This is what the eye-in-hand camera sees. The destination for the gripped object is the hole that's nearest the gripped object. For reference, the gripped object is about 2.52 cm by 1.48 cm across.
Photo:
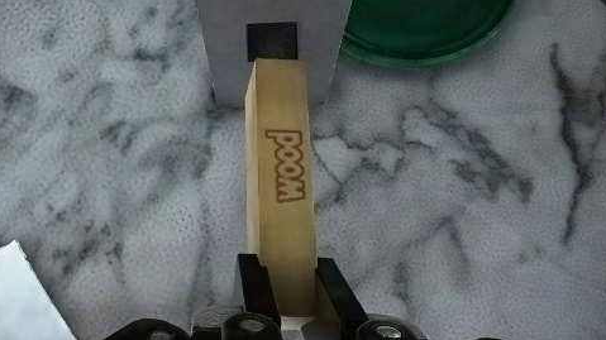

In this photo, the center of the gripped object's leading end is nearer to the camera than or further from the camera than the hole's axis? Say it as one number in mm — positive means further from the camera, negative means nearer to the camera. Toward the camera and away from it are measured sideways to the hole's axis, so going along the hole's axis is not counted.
1
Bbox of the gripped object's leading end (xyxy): [244, 57, 305, 99]
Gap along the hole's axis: 12 mm
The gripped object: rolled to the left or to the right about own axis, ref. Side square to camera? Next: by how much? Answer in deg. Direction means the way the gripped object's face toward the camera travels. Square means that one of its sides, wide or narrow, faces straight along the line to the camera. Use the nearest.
11 degrees right
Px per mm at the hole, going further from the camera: 1.4
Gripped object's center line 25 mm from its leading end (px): (275, 152)
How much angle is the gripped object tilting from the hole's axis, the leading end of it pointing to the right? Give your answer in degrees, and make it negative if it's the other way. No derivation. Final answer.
-1
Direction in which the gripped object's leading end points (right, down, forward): [0.03, -0.92, 0.40]
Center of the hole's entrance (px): (273, 43)
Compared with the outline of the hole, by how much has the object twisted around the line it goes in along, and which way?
Clockwise, 9°.
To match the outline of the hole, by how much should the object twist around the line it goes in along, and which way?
Anticlockwise, 9°.
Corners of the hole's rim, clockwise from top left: (244, 23), (303, 21), (298, 60), (247, 62)
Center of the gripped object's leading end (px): (273, 79)
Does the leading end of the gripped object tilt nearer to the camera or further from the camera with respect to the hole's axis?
Further
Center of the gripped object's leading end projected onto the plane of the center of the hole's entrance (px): (272, 44)
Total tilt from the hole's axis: 7 degrees
